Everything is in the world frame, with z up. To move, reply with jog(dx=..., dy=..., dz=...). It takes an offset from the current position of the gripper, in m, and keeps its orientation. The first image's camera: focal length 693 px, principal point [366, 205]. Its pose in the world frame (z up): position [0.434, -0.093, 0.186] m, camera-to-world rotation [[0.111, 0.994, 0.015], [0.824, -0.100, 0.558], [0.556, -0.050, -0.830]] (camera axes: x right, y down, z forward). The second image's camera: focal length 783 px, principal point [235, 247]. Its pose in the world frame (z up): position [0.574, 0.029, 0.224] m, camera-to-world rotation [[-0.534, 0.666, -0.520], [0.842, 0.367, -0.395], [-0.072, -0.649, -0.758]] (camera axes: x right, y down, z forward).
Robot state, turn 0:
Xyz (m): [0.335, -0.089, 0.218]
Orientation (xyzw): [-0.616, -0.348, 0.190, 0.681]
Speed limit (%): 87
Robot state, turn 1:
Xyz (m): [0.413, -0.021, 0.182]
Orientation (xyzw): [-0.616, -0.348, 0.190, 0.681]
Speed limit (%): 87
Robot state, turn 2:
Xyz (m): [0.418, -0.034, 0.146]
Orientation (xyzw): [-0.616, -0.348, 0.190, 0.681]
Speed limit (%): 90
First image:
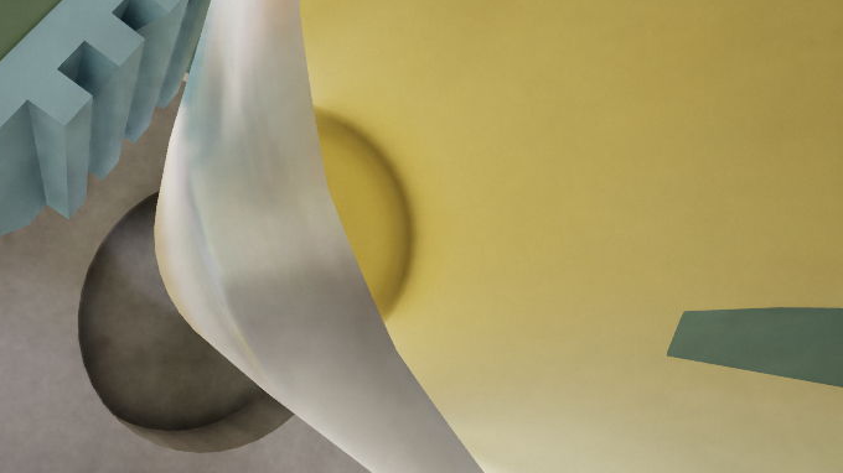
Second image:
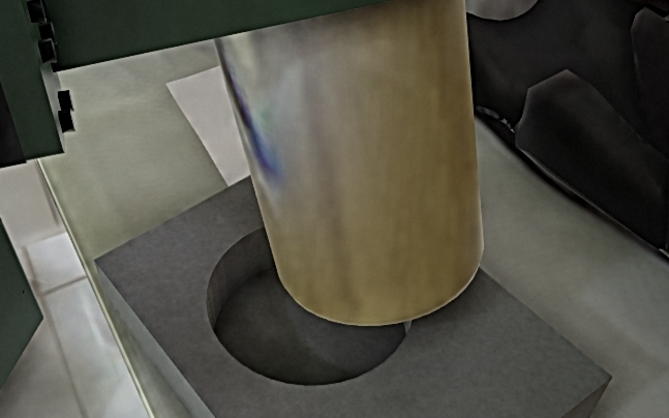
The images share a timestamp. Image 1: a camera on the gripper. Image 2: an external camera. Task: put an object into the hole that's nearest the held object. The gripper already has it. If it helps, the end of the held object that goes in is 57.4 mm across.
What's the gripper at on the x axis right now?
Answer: 0.418
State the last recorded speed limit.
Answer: 90%
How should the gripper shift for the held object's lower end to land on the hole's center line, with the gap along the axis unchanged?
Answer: jog(dx=0.015, dy=-0.014, dz=0.000)
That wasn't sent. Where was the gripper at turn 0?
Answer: [0.335, -0.089, 0.218]
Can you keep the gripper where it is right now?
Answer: jog(dx=0.000, dy=0.000, dz=0.000)
